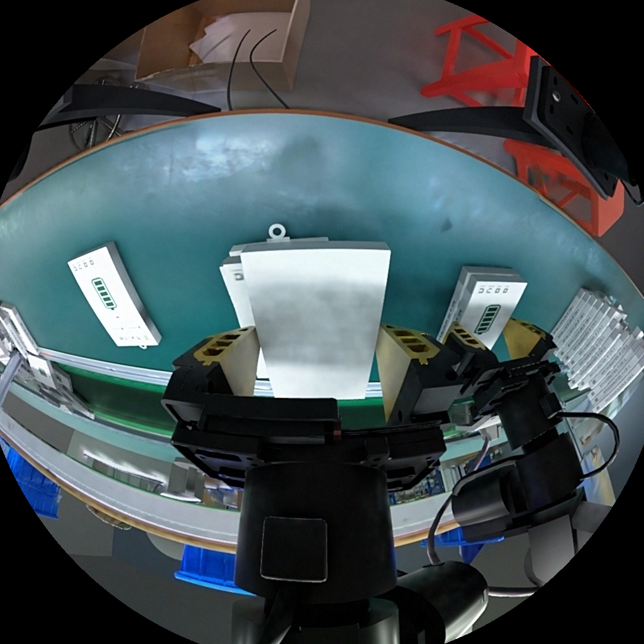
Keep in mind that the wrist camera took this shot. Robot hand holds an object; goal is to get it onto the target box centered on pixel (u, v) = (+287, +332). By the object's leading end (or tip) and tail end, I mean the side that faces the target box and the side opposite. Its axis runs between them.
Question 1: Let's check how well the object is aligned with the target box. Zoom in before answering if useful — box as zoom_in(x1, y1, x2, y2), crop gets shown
zoom_in(170, 110, 500, 440)
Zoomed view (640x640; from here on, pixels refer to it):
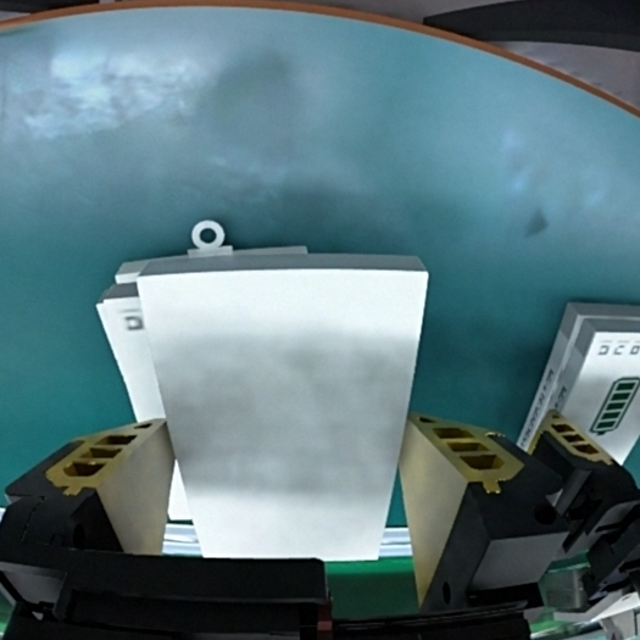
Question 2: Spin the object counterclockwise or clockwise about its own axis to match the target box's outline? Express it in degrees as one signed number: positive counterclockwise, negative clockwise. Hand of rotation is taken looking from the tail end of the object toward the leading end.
-1
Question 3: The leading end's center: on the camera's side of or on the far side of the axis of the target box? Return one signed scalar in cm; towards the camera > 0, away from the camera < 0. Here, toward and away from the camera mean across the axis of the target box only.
2.2
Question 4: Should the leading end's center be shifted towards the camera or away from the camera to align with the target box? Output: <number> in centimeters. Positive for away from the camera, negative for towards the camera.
2.2
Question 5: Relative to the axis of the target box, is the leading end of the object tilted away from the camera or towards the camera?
away
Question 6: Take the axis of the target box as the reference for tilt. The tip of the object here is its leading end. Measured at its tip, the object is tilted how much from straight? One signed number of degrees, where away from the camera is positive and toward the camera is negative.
+4°
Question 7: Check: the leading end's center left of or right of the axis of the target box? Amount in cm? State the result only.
right, 2.3 cm
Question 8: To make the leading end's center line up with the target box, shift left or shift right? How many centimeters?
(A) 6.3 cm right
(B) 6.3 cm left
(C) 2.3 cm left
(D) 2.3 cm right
C
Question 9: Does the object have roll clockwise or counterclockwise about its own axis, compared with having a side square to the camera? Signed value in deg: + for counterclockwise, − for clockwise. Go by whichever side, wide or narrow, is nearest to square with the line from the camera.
3
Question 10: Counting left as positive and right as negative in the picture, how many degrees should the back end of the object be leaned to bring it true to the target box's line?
-4°
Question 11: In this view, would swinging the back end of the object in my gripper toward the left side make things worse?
Yes
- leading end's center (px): (287, 430)
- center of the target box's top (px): (229, 431)
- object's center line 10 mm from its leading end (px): (286, 450)
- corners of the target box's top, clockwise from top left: (101, 299), (328, 286), (316, 516), (170, 520)
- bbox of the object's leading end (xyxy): [148, 255, 417, 537]
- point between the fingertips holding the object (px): (286, 431)
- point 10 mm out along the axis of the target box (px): (227, 448)
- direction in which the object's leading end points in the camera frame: [0.00, -0.62, 0.78]
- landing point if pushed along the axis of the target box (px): (284, 392)
